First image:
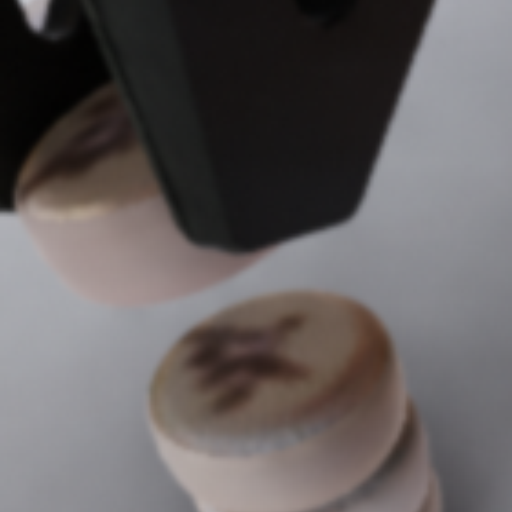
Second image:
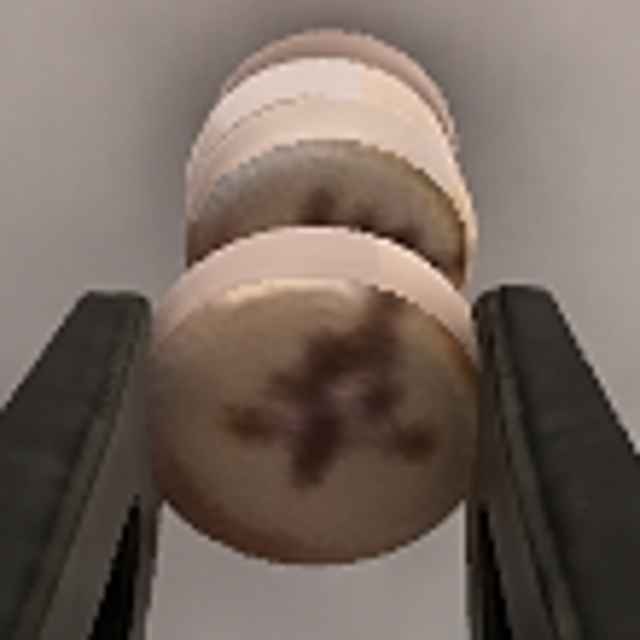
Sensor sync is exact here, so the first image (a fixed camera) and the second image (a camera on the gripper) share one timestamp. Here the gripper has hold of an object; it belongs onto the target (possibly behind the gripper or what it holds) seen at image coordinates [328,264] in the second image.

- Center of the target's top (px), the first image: (263, 359)
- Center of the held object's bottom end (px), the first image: (198, 208)
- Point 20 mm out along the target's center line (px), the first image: (201, 187)
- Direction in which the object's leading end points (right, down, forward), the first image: [0.28, 0.62, 0.73]
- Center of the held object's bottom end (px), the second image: (314, 370)
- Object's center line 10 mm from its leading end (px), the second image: (311, 434)
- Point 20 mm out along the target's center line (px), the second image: (322, 394)
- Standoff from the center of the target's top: 19 mm
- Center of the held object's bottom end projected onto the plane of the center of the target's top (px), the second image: (320, 249)
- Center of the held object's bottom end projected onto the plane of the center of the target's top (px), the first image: (258, 371)
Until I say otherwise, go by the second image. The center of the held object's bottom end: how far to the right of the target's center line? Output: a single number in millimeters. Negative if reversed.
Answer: -1
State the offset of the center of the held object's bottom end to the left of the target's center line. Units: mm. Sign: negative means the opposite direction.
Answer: 1
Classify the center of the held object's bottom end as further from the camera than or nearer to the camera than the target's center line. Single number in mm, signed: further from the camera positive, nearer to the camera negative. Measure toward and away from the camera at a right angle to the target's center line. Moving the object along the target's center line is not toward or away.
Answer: -2
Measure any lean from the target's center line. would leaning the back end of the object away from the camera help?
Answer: yes
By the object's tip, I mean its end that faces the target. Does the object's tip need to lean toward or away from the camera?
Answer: It needs to lean toward the camera.
